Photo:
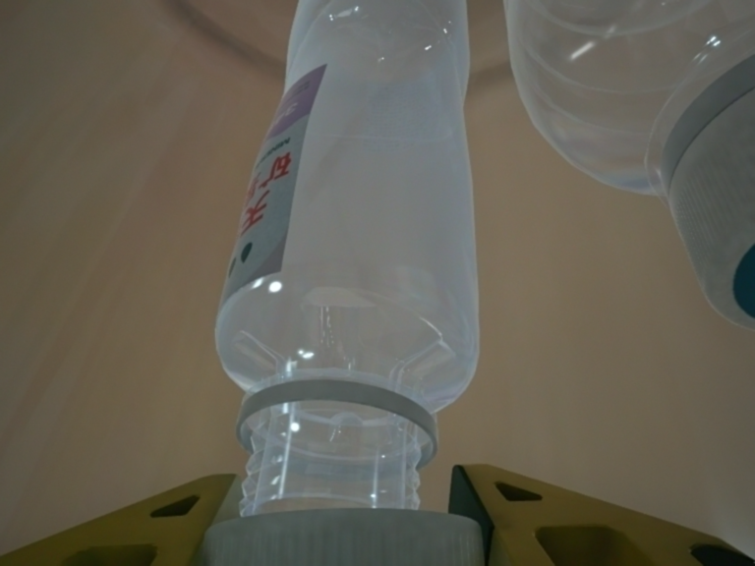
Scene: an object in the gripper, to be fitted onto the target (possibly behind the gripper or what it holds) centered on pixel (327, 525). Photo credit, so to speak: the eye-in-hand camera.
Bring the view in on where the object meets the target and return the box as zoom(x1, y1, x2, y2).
zoom(170, 96, 640, 566)
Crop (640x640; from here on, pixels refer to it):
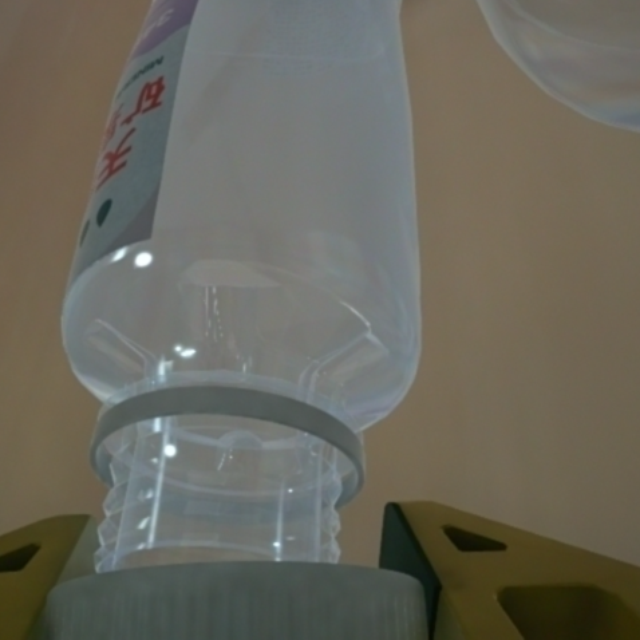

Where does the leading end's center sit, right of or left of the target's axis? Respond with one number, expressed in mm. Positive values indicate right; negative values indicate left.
2

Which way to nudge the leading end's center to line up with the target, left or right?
Left

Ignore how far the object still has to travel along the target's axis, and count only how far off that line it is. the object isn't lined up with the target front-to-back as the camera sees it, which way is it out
forward, toward the camera

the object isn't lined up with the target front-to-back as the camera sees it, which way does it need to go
back, away from the camera

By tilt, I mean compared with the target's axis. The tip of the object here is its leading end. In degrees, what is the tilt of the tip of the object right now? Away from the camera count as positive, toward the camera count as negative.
-7°

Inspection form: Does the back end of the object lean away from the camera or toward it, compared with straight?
The back end leans 7° away from the camera.

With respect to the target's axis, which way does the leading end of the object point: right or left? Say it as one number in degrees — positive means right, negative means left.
-6

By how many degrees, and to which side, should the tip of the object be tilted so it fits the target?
6° to the right
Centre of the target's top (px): (214, 584)
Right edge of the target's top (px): (338, 595)
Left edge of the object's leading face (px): (50, 598)
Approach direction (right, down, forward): [0.06, -0.78, 0.62]
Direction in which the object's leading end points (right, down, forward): [-0.03, -0.86, 0.52]
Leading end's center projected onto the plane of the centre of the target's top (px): (243, 537)
